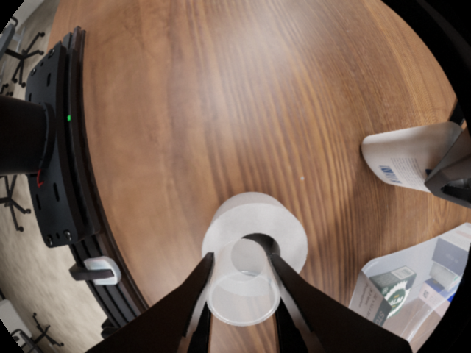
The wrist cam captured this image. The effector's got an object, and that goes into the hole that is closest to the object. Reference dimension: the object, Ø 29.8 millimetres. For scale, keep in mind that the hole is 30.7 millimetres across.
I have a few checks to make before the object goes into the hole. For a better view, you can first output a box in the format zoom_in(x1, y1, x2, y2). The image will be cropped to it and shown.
zoom_in(200, 190, 350, 340)
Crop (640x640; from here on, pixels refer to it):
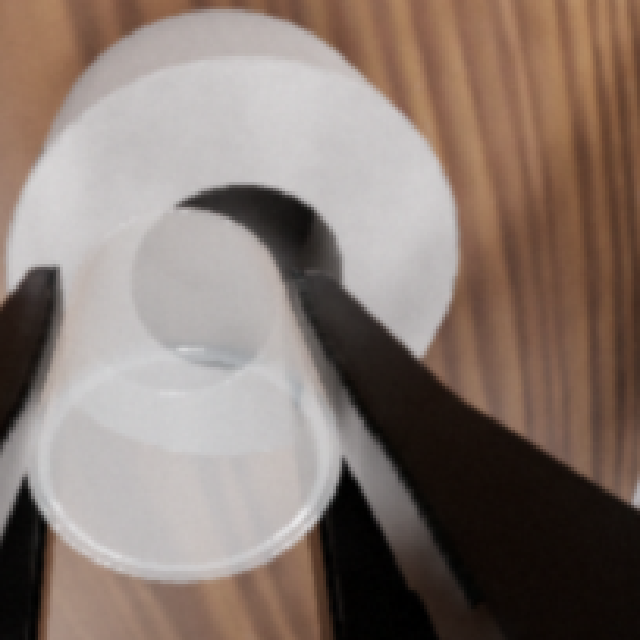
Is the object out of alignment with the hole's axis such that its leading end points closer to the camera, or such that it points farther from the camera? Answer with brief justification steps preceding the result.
If it were straight, the object would be seen about 30° from end-on
It's seen about 24° from end-on
Its tail end leans 30 - 24 = 6° closer to the camera, so its leading end points farther from the camera
Answer: farther
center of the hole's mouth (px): (237, 282)
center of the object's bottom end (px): (177, 306)
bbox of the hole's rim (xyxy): [130, 185, 343, 368]
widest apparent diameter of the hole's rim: 213 px
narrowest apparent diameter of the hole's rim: 182 px
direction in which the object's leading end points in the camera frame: [0.02, 0.03, 1.00]
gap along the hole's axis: 3.7 mm
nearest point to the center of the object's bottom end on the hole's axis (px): (240, 294)
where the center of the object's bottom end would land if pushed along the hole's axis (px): (177, 293)
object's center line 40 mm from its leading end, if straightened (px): (183, 497)
